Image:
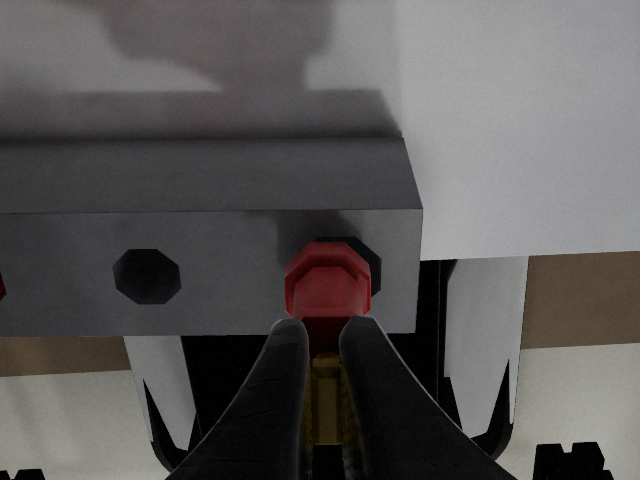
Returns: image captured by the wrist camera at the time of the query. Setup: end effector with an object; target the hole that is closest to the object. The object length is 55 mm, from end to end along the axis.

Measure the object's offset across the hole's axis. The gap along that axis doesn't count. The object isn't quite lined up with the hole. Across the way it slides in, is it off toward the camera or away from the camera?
toward

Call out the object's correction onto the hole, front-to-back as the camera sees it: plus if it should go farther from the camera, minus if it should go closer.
+3 mm

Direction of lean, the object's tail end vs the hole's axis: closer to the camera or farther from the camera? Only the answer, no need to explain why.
Closer

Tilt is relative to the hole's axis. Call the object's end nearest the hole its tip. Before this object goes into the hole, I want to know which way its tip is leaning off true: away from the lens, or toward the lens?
Away from the lens
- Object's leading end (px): (327, 278)
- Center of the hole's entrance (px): (336, 275)
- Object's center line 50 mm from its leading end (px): (327, 395)
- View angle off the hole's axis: 33°
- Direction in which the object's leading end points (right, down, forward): [0.01, -0.33, 0.94]
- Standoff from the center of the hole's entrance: 6 mm
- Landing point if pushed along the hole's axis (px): (327, 265)
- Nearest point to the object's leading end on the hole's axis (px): (337, 288)
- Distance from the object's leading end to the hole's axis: 4 mm
